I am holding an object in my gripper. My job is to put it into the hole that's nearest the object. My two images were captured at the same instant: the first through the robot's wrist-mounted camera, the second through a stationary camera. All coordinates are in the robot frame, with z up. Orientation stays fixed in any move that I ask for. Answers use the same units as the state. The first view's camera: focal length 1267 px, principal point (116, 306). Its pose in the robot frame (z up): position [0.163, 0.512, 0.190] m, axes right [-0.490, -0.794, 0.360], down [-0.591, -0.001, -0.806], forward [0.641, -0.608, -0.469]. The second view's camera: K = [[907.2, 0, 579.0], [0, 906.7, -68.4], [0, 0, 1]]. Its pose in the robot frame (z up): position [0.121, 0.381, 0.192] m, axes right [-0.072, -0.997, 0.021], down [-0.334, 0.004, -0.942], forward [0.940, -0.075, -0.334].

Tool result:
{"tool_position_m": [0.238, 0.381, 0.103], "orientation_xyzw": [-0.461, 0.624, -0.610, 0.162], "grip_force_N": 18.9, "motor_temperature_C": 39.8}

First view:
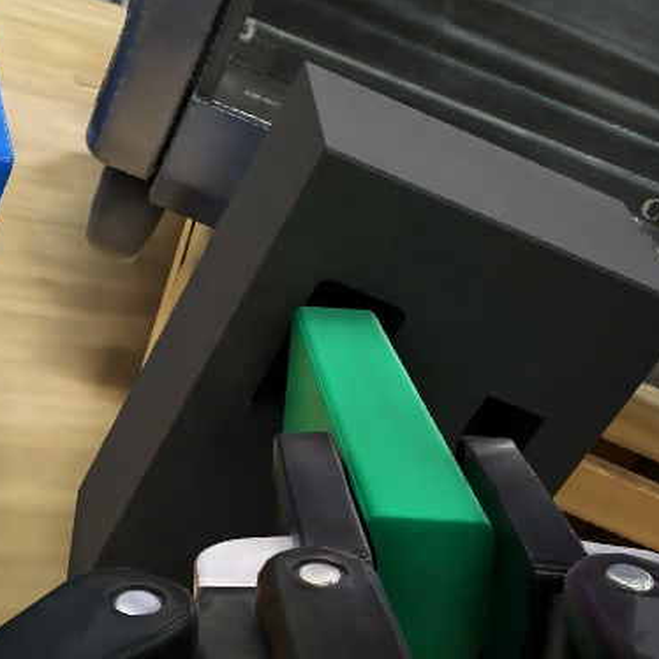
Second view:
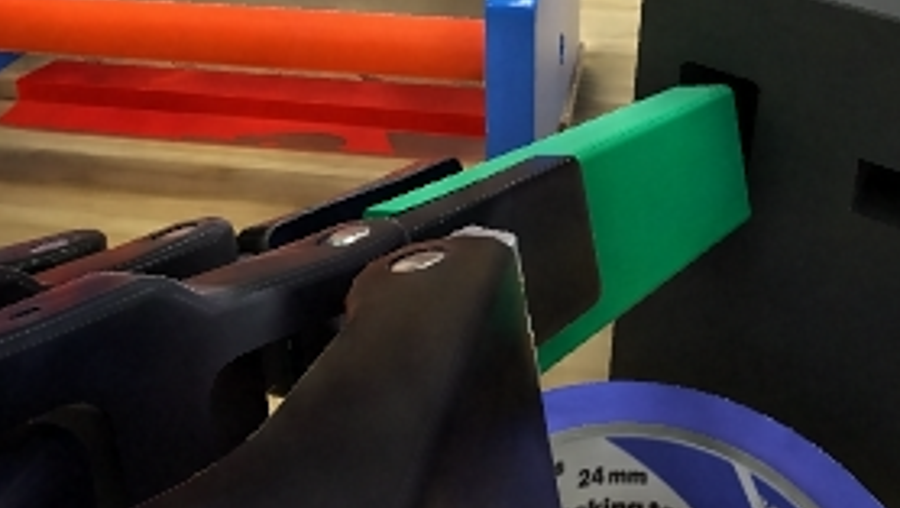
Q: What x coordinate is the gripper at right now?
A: 0.238 m

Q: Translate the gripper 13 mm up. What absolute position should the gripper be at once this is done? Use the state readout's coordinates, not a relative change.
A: [0.238, 0.381, 0.116]

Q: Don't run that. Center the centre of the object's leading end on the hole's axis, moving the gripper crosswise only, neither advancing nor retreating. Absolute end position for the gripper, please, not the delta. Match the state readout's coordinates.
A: [0.239, 0.382, 0.105]
